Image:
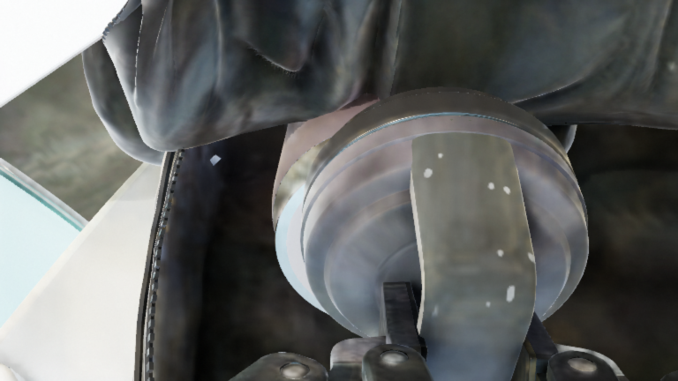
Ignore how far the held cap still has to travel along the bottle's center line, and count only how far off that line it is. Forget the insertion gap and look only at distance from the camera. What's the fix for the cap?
Move it away from the camera.

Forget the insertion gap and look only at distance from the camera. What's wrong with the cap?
Too close to the camera.

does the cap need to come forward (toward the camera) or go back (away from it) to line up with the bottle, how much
back, 32 mm

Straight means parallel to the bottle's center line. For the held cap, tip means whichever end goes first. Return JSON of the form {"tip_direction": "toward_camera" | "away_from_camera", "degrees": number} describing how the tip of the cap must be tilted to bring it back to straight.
{"tip_direction": "away_from_camera", "degrees": 4.2}

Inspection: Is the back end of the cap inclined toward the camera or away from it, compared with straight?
The back end is inclined 4.2° away from the camera.

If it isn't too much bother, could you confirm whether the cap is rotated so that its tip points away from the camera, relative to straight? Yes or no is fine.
No

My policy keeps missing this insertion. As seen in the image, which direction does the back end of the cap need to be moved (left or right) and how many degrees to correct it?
Left, 1.6 degrees

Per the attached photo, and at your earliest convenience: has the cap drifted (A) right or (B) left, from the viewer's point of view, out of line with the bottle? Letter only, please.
A
